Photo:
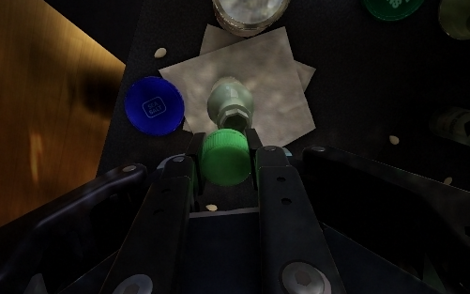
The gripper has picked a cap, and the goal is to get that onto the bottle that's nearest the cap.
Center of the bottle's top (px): (236, 127)
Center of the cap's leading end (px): (225, 149)
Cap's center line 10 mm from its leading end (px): (226, 159)
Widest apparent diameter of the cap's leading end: 47 px
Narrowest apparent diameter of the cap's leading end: 40 px
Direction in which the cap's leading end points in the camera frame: [-0.02, -0.38, 0.92]
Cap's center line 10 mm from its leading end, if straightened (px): (226, 157)
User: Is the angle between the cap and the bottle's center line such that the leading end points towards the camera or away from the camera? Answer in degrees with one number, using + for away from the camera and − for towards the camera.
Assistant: -9
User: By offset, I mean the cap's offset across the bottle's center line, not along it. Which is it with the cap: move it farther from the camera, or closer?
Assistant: Move it closer to the camera, 4.3 mm.
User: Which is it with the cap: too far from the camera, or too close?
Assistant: Too far from the camera, 4.3 mm.
